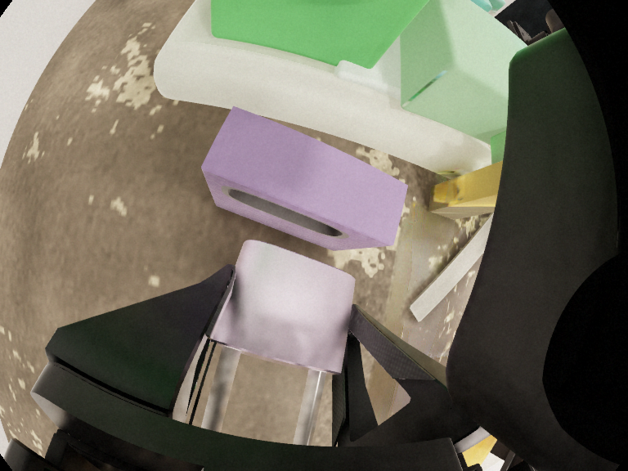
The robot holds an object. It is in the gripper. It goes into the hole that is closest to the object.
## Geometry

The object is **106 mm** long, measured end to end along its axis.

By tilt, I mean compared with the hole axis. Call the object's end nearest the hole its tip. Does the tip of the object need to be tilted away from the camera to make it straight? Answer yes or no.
no
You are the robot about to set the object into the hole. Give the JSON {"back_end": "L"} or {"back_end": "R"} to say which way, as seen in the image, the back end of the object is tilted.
{"back_end": "R"}
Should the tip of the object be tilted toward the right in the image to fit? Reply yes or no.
yes
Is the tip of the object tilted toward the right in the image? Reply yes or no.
no
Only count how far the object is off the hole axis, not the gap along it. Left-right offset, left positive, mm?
-14 mm
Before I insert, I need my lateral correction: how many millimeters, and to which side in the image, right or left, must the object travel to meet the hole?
14 mm, left
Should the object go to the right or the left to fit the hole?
It should go to the left.
